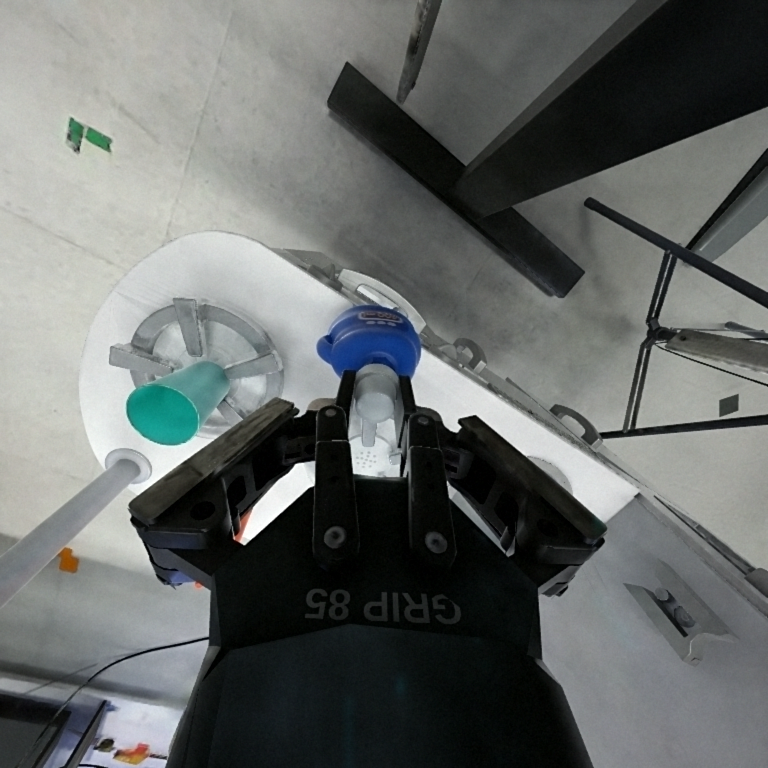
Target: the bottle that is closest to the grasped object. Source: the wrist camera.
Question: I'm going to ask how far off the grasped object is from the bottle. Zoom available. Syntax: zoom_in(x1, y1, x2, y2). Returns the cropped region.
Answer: zoom_in(310, 340, 410, 440)
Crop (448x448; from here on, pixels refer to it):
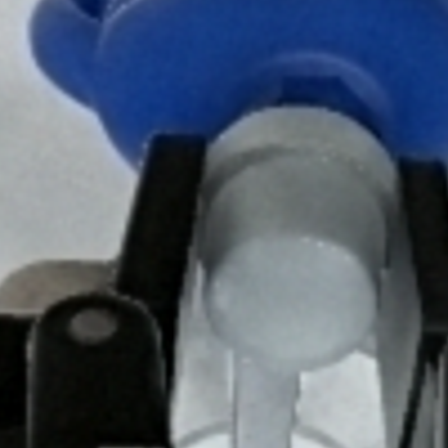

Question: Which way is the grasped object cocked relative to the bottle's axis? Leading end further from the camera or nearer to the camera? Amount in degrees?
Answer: nearer, 9 deg

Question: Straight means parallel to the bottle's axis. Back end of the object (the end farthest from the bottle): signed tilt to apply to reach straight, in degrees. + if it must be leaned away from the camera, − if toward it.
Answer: -9°

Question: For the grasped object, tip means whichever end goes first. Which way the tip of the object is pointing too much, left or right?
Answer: It points too much to the right.

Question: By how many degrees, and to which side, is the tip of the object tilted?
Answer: 5° to the right
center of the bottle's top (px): (310, 164)
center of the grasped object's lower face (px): (297, 193)
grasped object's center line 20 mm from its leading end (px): (290, 288)
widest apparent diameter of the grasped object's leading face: 202 px
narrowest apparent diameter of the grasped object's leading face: 171 px
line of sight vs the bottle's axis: 21 deg
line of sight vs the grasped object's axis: 32 deg
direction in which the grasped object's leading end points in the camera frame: [0.02, -0.53, 0.85]
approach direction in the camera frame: [-0.05, -0.38, 0.92]
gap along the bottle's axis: 9.1 mm
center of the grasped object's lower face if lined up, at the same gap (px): (312, 190)
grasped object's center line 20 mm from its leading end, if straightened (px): (302, 262)
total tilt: 10 deg
